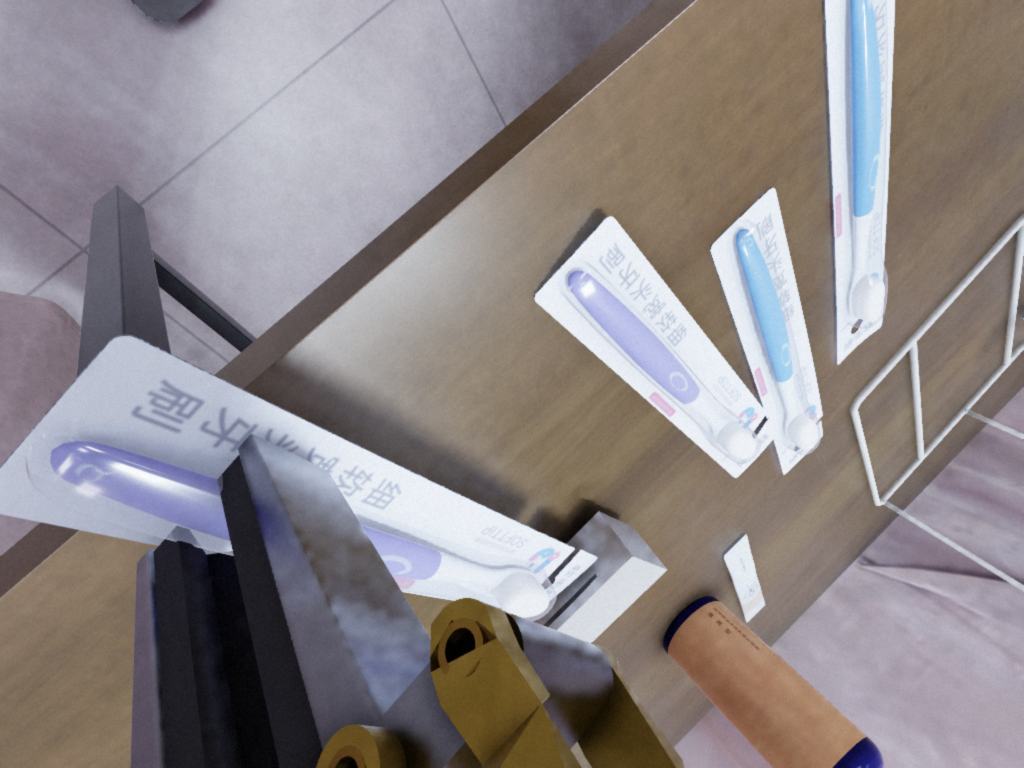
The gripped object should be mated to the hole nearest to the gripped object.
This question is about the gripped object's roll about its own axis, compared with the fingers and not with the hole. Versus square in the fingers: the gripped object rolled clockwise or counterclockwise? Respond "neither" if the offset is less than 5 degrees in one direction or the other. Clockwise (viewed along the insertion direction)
clockwise

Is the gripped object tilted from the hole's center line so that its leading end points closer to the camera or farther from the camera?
farther

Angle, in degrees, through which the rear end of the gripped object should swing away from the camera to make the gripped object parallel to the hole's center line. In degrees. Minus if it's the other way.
+9
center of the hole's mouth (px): (566, 605)
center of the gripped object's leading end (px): (567, 585)
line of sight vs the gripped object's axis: 25 degrees
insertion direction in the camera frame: [0.62, 0.39, 0.68]
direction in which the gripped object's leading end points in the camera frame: [0.48, 0.40, 0.78]
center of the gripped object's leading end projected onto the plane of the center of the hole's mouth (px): (571, 586)
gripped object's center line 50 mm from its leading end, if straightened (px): (502, 567)
